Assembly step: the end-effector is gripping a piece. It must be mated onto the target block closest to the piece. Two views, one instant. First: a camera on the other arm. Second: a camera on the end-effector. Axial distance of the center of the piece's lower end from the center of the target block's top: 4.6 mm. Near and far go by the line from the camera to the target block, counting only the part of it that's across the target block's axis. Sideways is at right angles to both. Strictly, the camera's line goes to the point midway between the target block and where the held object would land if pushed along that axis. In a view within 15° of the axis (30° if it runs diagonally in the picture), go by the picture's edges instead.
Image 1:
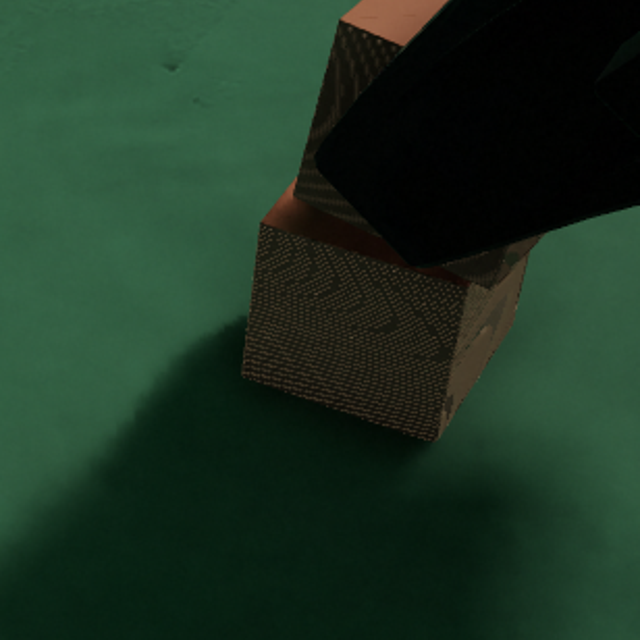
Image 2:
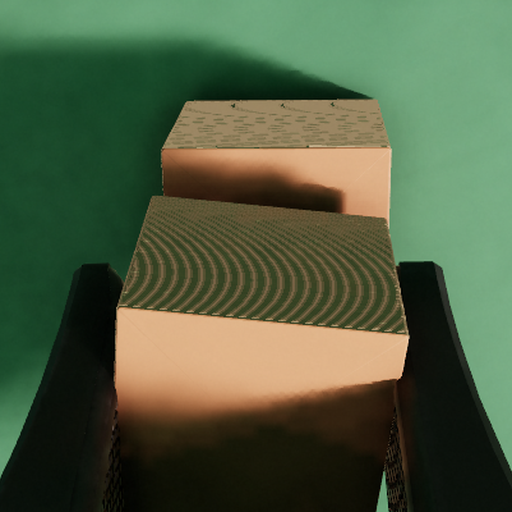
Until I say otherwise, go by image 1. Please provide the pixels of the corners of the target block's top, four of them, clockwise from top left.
(346, 110), (551, 166), (468, 288), (257, 223)
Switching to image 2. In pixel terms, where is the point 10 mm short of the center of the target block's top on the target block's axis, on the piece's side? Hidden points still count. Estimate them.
(274, 280)
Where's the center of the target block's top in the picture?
(276, 252)
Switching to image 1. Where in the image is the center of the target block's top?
(404, 194)
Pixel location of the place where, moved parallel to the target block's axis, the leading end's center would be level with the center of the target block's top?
(439, 215)
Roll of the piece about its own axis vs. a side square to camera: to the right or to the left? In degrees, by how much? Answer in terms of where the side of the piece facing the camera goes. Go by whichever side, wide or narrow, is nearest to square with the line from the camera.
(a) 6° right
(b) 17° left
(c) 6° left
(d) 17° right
b
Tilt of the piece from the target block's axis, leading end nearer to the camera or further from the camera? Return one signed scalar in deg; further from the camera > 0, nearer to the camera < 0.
1
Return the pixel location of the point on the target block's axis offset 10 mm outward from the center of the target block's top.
(414, 137)
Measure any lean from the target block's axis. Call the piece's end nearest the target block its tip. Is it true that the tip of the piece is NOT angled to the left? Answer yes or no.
no
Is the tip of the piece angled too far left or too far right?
Too far left
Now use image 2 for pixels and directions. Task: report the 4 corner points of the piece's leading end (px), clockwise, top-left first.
(151, 193), (387, 216), (356, 405), (142, 384)
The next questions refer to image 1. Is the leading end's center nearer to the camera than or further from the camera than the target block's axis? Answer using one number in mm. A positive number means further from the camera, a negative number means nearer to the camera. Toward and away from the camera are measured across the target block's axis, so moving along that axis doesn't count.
-3.8
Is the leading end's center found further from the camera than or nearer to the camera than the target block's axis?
nearer
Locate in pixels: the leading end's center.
(444, 189)
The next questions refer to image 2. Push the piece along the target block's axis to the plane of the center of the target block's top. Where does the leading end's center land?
(260, 291)
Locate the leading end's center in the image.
(259, 304)
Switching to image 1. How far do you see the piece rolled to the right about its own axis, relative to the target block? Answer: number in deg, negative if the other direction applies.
-7
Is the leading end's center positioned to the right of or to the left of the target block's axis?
right
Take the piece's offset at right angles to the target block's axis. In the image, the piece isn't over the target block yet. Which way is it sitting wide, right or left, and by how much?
Right, 5.0 mm
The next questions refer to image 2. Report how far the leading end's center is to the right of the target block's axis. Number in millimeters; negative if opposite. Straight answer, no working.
-1.6
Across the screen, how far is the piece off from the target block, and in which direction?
1.6 mm to the left
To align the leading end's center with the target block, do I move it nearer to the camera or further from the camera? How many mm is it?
nearer, 6.0 mm
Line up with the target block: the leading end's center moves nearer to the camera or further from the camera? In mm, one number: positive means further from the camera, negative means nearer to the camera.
-6.0
